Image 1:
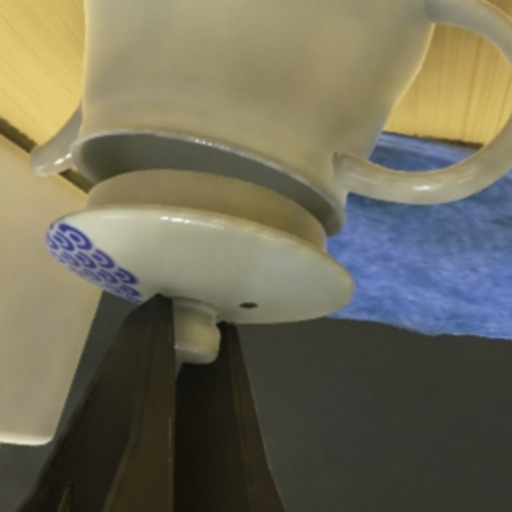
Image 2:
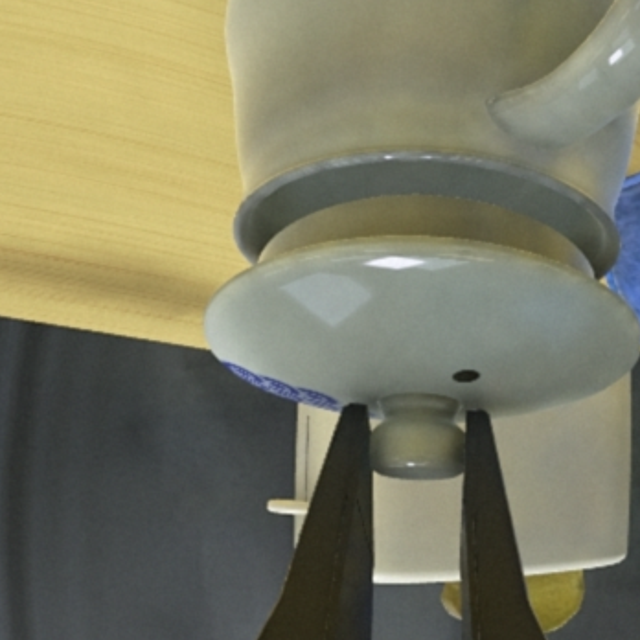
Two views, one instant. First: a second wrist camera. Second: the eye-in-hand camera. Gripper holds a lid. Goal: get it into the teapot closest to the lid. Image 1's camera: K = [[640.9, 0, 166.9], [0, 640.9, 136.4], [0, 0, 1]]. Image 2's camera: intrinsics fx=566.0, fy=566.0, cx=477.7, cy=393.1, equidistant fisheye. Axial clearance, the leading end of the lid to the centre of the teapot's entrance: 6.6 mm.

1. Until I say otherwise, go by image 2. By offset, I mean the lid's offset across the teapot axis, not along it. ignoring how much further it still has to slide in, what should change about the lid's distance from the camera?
make it farther

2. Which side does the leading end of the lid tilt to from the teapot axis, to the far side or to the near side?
Far side

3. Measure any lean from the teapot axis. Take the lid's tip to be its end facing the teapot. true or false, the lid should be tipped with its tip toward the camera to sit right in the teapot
true
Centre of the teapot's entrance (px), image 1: (202, 195)
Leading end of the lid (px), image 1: (203, 223)
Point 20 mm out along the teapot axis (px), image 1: (178, 282)
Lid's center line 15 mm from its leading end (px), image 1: (192, 290)
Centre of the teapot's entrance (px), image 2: (425, 258)
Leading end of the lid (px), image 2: (425, 291)
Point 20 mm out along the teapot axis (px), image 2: (419, 380)
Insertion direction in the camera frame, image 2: [0.03, -0.99, 0.15]
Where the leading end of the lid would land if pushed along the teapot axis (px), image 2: (427, 252)
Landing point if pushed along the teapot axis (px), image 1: (211, 194)

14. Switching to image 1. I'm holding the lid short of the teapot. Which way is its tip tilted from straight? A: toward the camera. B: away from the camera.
B

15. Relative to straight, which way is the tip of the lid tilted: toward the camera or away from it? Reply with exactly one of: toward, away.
away
